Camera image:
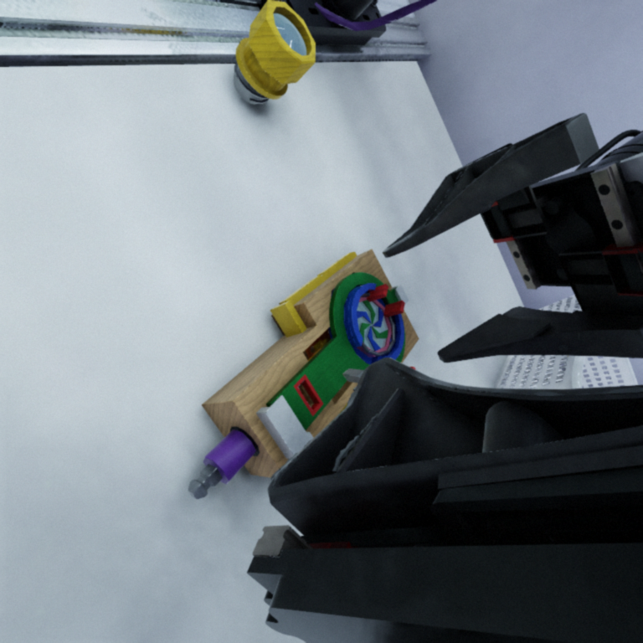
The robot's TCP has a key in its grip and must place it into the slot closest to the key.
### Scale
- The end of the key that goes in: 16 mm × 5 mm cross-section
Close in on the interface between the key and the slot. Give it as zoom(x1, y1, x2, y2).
zoom(270, 340, 380, 450)
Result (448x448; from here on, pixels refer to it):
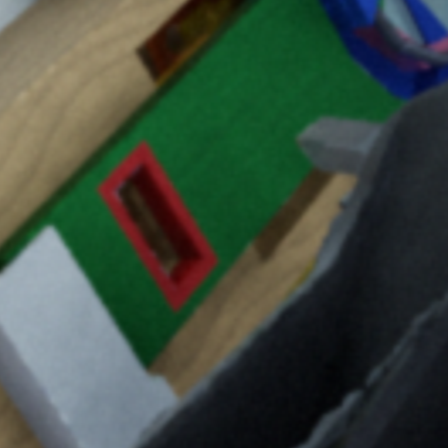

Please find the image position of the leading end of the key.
(326, 173)

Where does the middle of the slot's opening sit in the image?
(159, 225)

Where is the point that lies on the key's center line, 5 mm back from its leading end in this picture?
(348, 176)

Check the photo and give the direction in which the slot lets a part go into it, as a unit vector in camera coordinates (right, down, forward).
[-0.68, 0.22, 0.71]

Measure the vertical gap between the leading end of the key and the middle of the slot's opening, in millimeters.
37 mm

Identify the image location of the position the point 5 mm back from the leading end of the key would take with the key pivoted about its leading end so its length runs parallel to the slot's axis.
(354, 169)

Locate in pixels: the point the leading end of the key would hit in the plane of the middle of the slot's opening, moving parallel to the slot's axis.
(145, 197)

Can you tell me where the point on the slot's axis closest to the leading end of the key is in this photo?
(342, 204)

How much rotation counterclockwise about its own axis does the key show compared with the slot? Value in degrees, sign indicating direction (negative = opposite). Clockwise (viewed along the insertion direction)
+3

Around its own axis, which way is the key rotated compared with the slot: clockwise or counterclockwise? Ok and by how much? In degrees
counterclockwise, 3°

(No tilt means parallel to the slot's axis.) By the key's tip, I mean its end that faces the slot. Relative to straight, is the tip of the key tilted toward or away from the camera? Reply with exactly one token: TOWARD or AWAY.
AWAY

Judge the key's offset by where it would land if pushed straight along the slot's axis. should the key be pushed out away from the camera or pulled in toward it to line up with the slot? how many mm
pushed out away from the camera, 2 mm

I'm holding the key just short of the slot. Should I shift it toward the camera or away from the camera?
I should shift it away from the camera.

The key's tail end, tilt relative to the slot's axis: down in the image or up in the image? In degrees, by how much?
down, 10°

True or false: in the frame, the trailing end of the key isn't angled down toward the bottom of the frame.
False
